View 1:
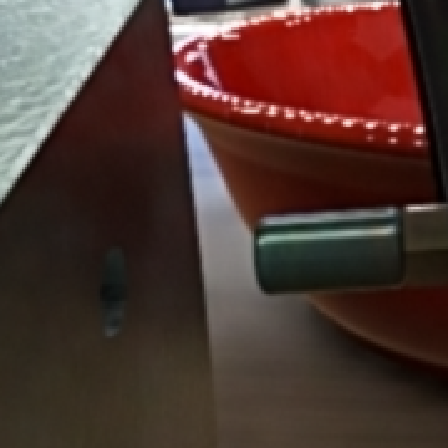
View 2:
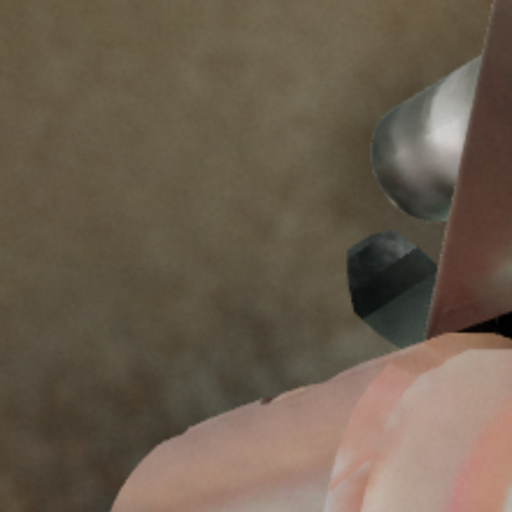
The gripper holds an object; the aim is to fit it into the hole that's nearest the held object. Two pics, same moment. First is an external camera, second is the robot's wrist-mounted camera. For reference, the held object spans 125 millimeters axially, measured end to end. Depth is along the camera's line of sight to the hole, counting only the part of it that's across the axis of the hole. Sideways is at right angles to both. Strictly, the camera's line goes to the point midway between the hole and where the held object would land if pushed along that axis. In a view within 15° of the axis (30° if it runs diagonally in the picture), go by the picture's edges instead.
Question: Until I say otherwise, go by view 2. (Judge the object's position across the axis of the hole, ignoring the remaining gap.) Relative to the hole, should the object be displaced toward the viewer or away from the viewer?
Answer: Away from the viewer
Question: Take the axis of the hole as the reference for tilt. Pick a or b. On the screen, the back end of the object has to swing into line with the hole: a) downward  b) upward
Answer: b
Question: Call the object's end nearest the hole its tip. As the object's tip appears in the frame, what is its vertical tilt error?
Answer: Tip tilted up
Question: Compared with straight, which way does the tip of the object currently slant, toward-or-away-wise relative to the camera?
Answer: Away from the camera
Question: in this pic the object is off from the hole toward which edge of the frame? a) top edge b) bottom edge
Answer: a
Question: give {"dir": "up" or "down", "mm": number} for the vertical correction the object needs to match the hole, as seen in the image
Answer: {"dir": "down", "mm": 5.3}
